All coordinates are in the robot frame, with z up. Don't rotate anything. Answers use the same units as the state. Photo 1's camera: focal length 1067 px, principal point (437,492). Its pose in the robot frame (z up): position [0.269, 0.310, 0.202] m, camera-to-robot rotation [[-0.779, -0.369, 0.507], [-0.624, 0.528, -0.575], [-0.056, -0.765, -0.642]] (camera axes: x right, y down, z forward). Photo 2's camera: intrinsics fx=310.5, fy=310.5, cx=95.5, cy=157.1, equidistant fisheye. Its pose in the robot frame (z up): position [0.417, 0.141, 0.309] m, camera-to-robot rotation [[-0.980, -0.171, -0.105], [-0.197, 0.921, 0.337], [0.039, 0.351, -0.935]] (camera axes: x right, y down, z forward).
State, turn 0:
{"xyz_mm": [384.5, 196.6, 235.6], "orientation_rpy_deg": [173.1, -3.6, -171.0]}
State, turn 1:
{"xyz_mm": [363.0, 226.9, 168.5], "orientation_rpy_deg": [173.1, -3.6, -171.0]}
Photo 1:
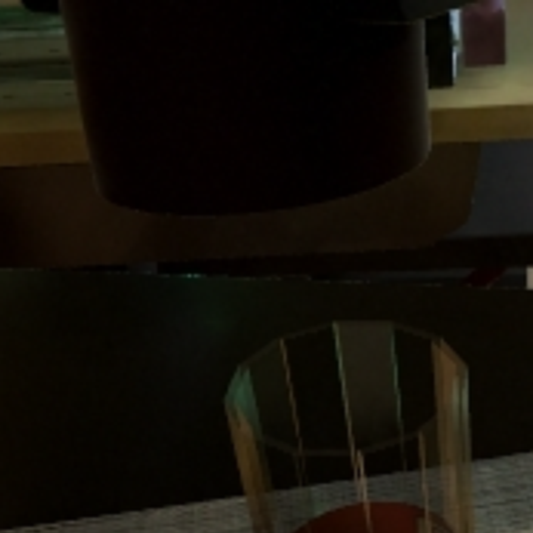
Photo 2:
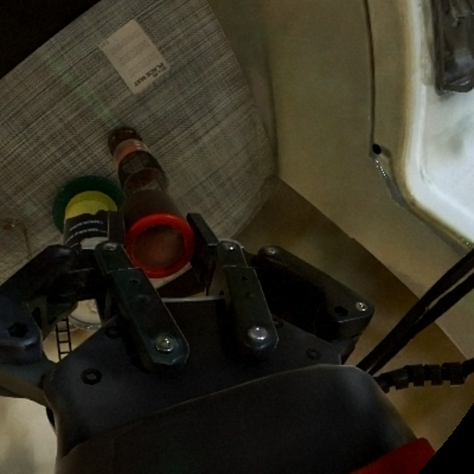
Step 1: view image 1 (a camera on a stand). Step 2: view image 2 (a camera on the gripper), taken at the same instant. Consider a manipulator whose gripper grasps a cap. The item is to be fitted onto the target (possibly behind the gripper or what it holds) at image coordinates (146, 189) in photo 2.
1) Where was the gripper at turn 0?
[384.5, 196.6, 235.6]

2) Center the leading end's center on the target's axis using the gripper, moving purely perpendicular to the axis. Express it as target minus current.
[-3.3, -4.9, 0.0]

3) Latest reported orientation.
[173.1, -3.6, -171.0]

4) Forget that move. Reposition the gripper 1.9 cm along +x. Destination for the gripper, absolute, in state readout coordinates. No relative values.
[382.0, 226.9, 168.5]
